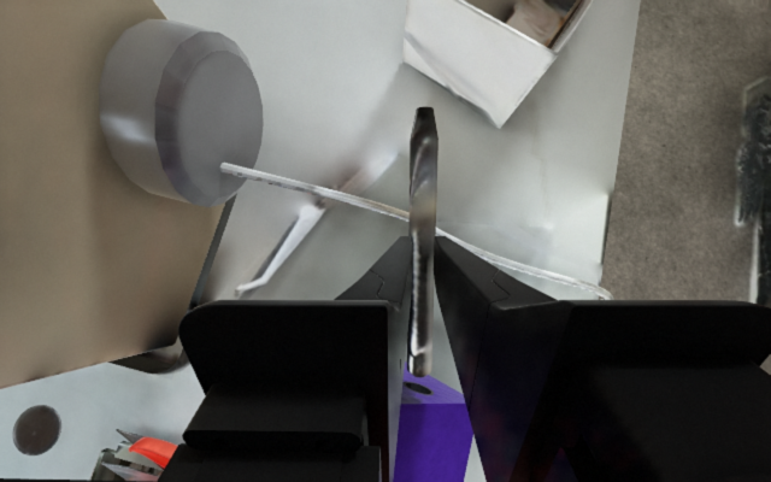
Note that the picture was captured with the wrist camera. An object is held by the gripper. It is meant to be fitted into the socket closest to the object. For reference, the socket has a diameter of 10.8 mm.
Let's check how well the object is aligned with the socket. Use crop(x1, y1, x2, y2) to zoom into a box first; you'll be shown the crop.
crop(350, 270, 520, 440)
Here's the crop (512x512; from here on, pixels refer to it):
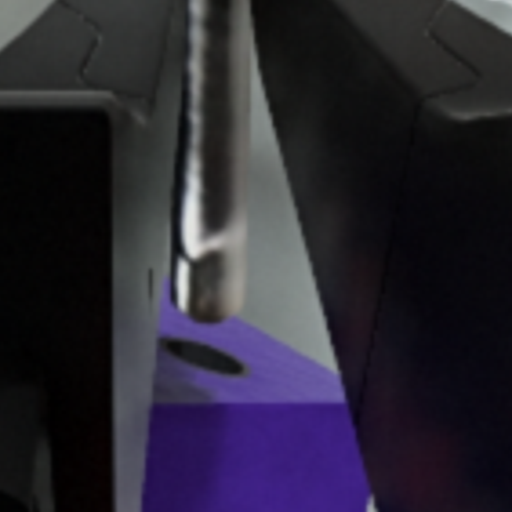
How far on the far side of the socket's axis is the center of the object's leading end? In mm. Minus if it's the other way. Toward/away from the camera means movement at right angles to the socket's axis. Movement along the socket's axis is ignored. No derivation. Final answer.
-5.0
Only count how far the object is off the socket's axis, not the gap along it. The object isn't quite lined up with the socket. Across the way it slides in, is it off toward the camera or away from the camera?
toward
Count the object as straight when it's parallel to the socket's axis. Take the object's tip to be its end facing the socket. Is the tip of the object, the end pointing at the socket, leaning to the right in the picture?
Yes
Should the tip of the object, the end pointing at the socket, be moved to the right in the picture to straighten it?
No
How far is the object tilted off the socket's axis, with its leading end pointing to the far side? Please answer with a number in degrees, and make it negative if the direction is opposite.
21
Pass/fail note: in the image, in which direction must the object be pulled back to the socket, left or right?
Right
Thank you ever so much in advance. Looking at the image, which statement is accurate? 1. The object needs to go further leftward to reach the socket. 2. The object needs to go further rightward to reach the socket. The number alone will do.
2
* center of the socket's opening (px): [204, 356]
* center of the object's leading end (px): [206, 311]
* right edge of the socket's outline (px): [243, 369]
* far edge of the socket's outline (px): [207, 345]
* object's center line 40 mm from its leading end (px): [212, 23]
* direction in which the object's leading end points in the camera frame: [0.00, 0.99, 0.16]
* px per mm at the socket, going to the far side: 2.0
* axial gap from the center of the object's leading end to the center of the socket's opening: 6.9 mm
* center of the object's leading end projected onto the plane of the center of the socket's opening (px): [193, 363]
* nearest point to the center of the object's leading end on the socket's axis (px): [217, 305]
